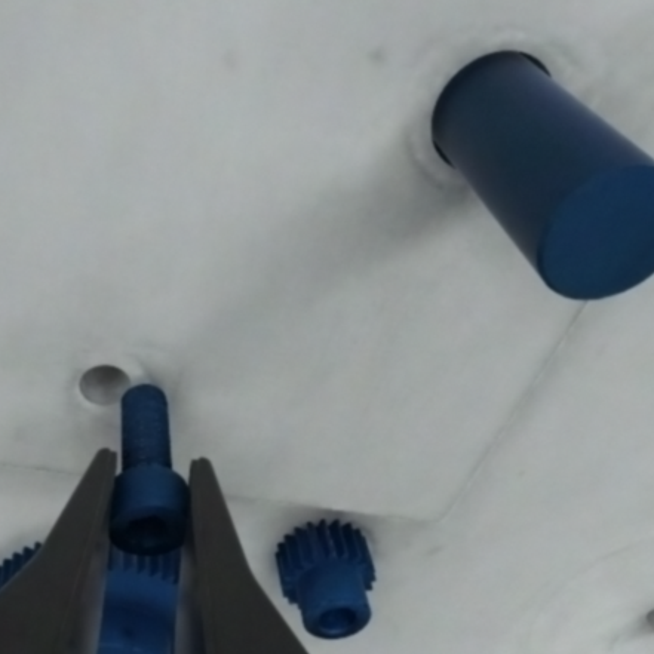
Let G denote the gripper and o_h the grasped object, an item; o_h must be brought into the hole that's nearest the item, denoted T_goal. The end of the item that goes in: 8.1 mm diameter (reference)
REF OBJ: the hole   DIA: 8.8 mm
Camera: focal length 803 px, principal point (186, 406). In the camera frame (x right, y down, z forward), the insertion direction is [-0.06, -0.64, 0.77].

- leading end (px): (144, 401)
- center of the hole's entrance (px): (105, 386)
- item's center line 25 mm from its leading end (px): (148, 515)
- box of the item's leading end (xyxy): [120, 384, 167, 417]
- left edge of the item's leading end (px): (120, 401)
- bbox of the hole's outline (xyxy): [79, 366, 130, 406]
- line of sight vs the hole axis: 38°
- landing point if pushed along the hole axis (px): (144, 392)
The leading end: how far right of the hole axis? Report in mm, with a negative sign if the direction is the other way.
6.7
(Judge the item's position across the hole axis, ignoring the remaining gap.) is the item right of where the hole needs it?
yes
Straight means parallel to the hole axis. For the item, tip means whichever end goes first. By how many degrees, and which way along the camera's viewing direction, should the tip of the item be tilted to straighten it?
4° away from the camera
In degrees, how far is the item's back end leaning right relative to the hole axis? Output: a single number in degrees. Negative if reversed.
0
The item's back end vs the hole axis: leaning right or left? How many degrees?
0°
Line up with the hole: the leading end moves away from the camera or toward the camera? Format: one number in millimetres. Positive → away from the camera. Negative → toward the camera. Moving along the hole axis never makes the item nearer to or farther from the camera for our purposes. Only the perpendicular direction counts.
-1.4
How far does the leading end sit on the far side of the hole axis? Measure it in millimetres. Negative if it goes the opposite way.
1.4
